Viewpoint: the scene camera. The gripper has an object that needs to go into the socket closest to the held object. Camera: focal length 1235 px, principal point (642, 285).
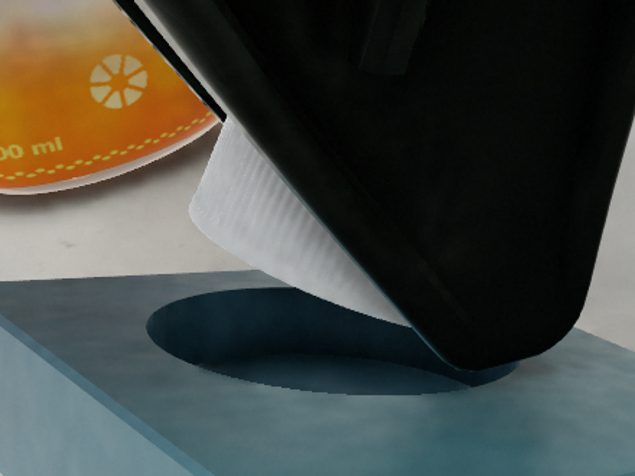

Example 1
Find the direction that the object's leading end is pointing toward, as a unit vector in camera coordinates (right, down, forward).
[-0.41, 0.90, 0.14]
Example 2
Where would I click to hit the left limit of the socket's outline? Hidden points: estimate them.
(148, 318)
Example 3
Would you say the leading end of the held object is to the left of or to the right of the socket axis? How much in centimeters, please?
Left, 0.01 cm
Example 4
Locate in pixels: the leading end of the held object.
(346, 266)
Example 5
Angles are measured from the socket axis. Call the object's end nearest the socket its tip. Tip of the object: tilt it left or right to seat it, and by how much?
Right by 16°
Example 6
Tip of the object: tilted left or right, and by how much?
Left by 16°
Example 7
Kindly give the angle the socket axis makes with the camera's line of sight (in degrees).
74°
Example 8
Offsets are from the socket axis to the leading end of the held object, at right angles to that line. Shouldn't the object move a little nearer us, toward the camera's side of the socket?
Yes
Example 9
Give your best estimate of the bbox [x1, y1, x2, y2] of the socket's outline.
[147, 287, 520, 395]
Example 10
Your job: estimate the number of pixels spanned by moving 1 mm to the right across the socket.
10.7
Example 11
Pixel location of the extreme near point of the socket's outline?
(335, 393)
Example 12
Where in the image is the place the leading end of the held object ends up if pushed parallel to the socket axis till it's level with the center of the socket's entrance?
(340, 332)
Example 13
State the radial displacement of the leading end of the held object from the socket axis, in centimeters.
0.09 cm
